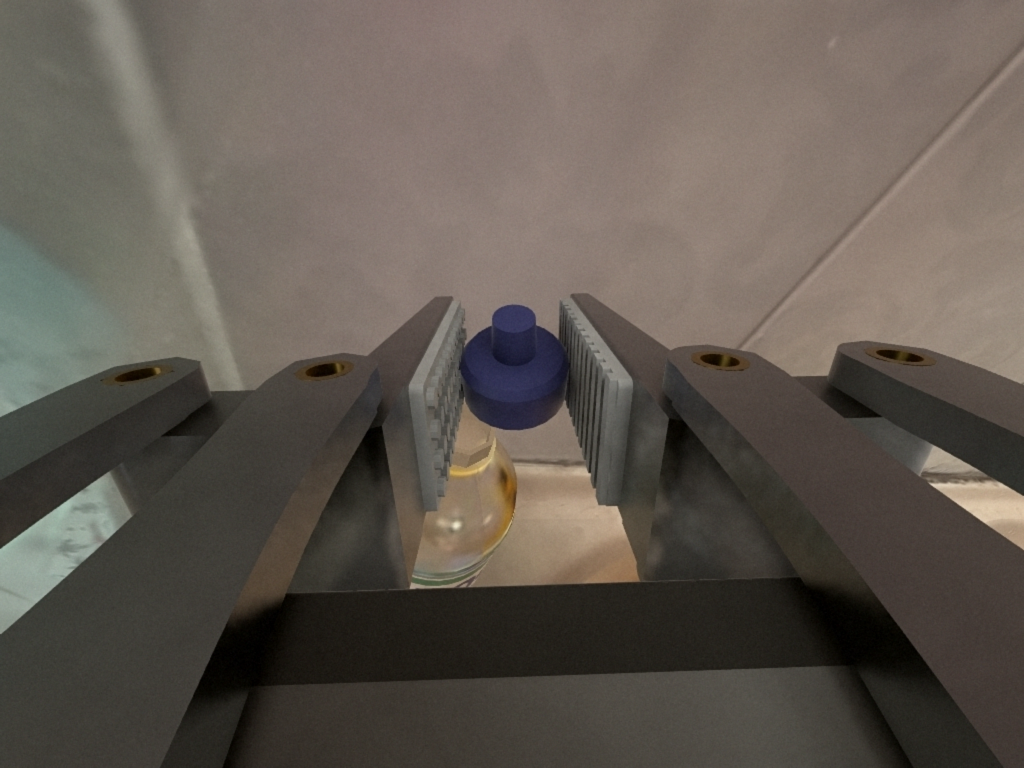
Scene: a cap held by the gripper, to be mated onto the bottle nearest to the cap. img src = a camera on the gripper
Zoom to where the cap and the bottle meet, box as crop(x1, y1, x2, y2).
crop(370, 290, 630, 550)
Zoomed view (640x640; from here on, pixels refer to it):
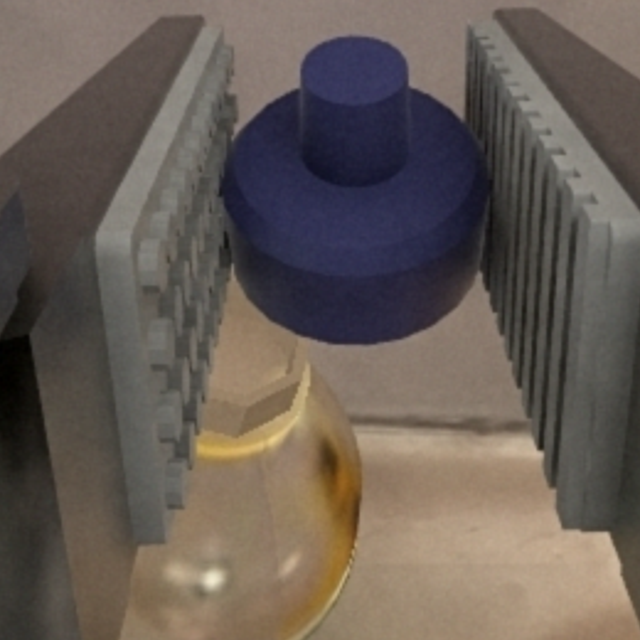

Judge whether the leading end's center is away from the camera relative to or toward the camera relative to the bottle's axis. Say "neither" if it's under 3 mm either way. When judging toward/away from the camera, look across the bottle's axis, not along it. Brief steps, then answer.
Leading end at (356, 242), bottle at (232, 333)
Gap along the axis ≈ 22.8 mm
Pushed straight on, it lands at (305, 368)
Its miss has a component of 10.0 px toward the camera
Scale that way ≈ 6.99 px/mm
Offset = 10.0 / 6.99 = 1.4 mm
=> neither

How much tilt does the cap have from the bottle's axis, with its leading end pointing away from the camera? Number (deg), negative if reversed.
4

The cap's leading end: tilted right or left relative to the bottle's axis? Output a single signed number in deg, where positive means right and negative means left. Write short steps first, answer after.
Leading end at (356, 242)
20 mm back along its center line: (354, 87)
If it were straight, that would be at (417, 91)
The difference has a component of 60.5 px left
At about 11.79 px/mm, that's 60.5 / 11.79 = 5.1 mm
Its back end leans asin(5.1 / 20) = 15° that way, so its leading end points right
=> 15

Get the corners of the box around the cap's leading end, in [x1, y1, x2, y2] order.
[230, 155, 481, 345]

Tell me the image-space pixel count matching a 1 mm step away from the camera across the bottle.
6.9

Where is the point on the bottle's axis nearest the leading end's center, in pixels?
(270, 202)
